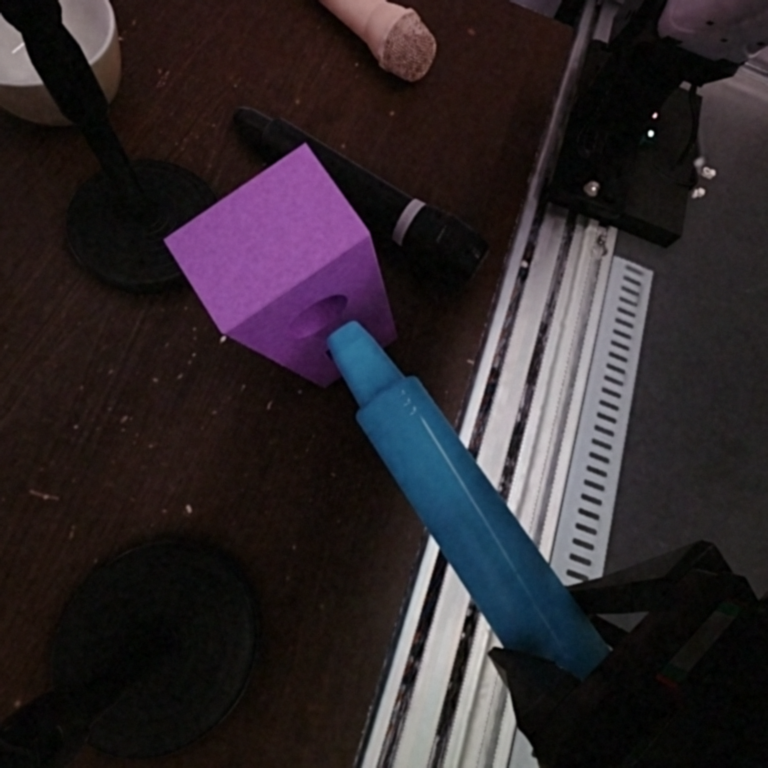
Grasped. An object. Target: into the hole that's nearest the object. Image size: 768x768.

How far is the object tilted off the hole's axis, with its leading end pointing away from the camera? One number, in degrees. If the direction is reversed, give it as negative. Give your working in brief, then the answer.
If it were straight, the object would be seen about 73° from end-on
It's seen about 71° from end-on
Its tail end leans 73 - 71 = 2° toward the camera, so its leading end points away from the camera
So: 2
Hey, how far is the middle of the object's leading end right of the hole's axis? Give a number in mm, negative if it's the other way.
5.4
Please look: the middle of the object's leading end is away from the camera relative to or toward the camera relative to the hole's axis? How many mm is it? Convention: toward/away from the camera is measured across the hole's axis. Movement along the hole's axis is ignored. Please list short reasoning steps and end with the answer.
Leading end at (341, 331), hole at (317, 317)
Gap along the axis ≈ 13.0 mm
Pushed straight in, it lands at (326, 308)
Its miss has a component of 2.6 px toward the camera
Scale that way ≈ 0.79 px/mm
Offset = 2.6 / 0.79 = 3.3 mm
So: Toward, 3.3 mm
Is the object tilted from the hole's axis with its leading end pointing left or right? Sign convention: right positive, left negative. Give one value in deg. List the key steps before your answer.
Leading end at (341, 331)
50 mm back along its center line: (404, 424)
If it were straight, that would be at (404, 424)
The difference has a component of 0.0 px left
At about 2.32 px/mm, that's 0.0 / 2.32 = 0.0 mm
Its tail end leans asin(0.0 / 50) = 0° that way
So: 0
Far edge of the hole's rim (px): (324, 327)
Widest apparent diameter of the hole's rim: 71 px
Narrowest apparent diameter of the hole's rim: 25 px
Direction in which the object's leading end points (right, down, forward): [-0.55, -0.81, 0.18]
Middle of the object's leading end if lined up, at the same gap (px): (332, 340)
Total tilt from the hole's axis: 1 degree
